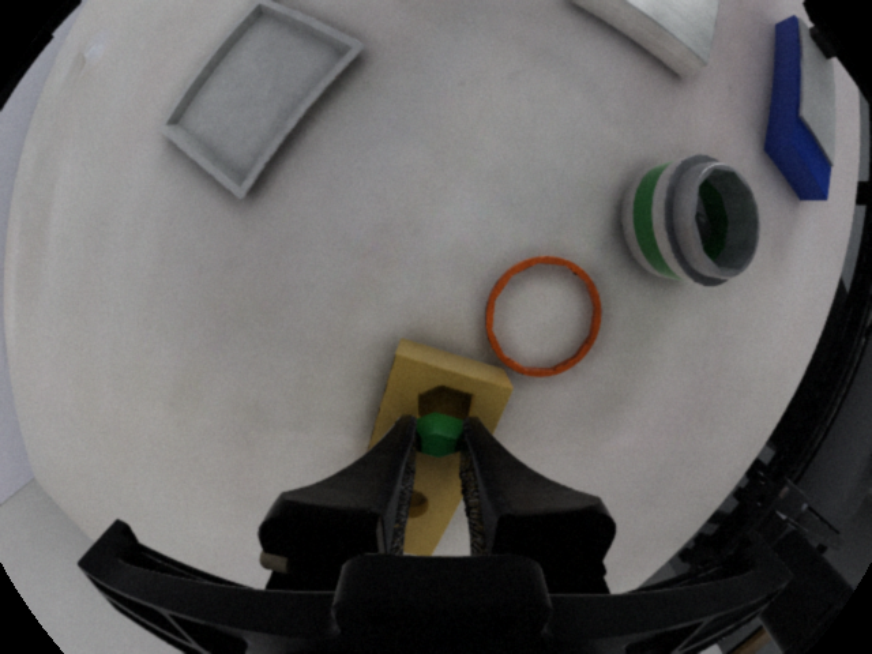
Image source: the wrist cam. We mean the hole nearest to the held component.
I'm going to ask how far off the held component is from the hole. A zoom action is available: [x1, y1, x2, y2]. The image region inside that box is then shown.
[370, 350, 520, 500]
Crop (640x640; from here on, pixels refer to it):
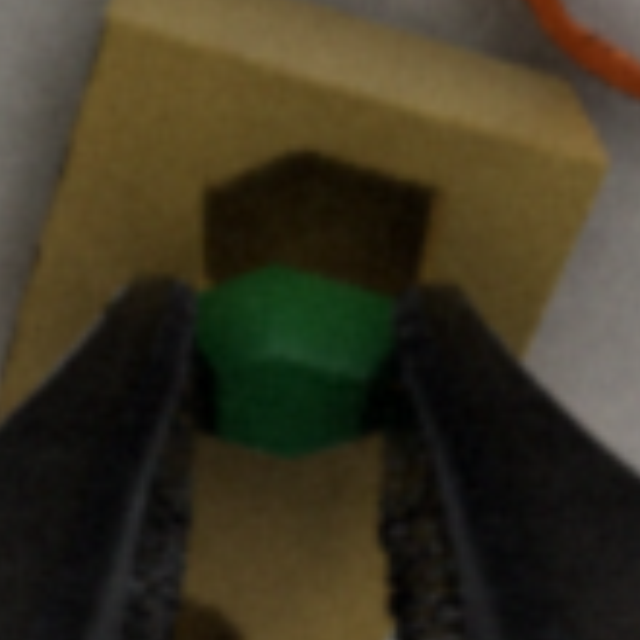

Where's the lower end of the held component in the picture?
[288, 331]

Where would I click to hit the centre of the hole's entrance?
[314, 257]

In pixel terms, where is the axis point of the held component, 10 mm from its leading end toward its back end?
[287, 390]

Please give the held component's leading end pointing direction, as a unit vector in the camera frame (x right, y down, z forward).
[0.01, -0.22, 0.97]

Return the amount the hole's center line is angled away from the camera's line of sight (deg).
27.9

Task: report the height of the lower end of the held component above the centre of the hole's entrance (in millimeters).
3.7

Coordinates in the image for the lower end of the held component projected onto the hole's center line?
[315, 276]

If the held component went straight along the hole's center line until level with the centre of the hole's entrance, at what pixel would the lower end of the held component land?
[288, 311]

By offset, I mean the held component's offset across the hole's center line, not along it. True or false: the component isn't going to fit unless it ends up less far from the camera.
True

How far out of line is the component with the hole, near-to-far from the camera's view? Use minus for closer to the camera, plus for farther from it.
+5.6 mm

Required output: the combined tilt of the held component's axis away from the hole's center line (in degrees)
1.1
